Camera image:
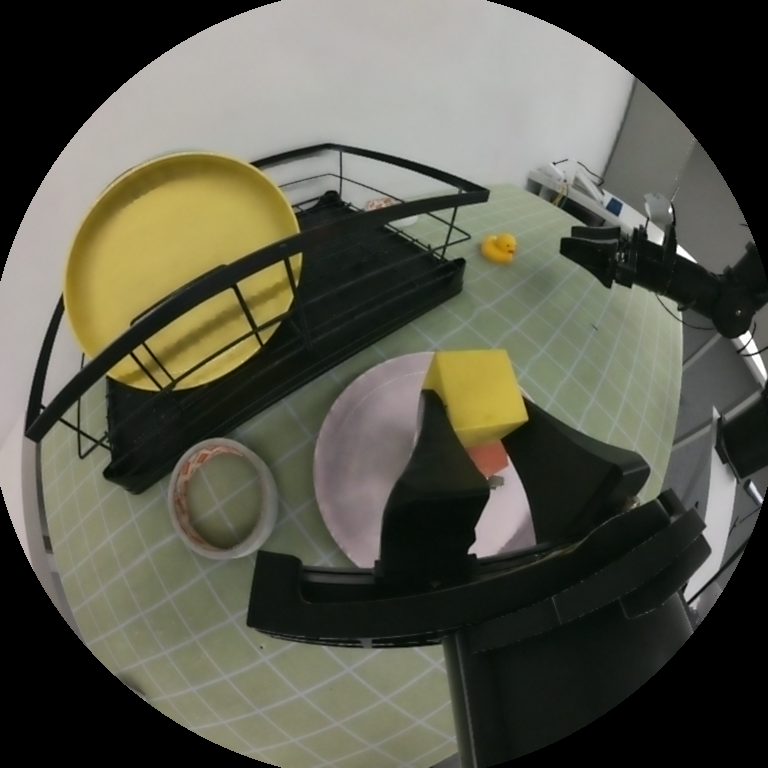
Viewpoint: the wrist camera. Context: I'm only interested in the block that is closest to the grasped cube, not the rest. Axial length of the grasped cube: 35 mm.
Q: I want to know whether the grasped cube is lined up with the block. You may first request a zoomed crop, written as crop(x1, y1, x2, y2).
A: crop(310, 320, 530, 540)
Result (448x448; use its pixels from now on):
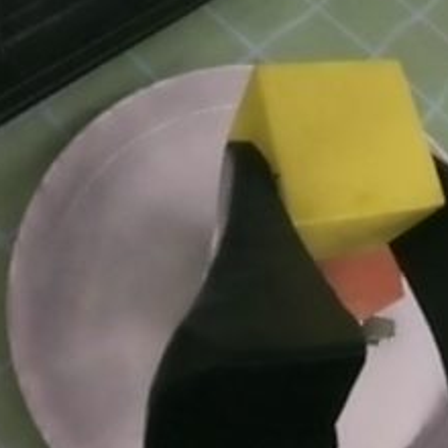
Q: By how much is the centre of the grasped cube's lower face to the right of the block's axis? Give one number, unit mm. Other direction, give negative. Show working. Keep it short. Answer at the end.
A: Lower end at x=302, y=194, block at x=338, y=239
Gap along the axis ≈ 10.6 mm
Pushed straight on, it lands at x=290, y=210
Its miss has a component of 43.6 px left
Scale that way ≈ 3.53 px/mm
Offset = 43.6 / 3.53 = 12.4 mm
Answer: -12.4
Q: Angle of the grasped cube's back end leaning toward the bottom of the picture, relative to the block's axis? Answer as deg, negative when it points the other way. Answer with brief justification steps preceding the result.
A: Lower end at x=302, y=194
30 mm back along its center line: x=344, y=142
If it were straight, that would be at x=342, y=134
The difference has a component of 7.6 px toward the bottom of the picture
At about 4.38 px/mm, that's 7.6 / 4.38 = 1.7 mm
Its back end leans asin(1.7 / 30) = 3° that way, so its lower end points toward the top of the picture
Answer: 3
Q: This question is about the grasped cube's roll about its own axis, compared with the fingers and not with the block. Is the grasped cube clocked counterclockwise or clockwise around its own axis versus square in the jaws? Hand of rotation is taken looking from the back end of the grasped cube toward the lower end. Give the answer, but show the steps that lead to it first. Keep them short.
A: Across its lower end, its midline runs from x=288, y=133 to x=315, y=260
Square in the fingers, that would run from x=294, y=133 to x=309, y=261
So it's rolled about 6° counterclockwise
Answer: Counterclockwise
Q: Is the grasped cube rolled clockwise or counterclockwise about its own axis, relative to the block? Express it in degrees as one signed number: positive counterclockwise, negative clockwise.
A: 5
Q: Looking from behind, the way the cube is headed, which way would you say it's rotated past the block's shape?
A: Counterclockwise.
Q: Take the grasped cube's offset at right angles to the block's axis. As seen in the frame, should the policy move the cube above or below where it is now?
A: Below
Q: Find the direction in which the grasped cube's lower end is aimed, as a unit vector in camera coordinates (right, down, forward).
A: [-0.05, 0.45, 0.89]
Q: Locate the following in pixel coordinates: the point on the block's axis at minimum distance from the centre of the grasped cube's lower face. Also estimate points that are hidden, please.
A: x=352, y=225
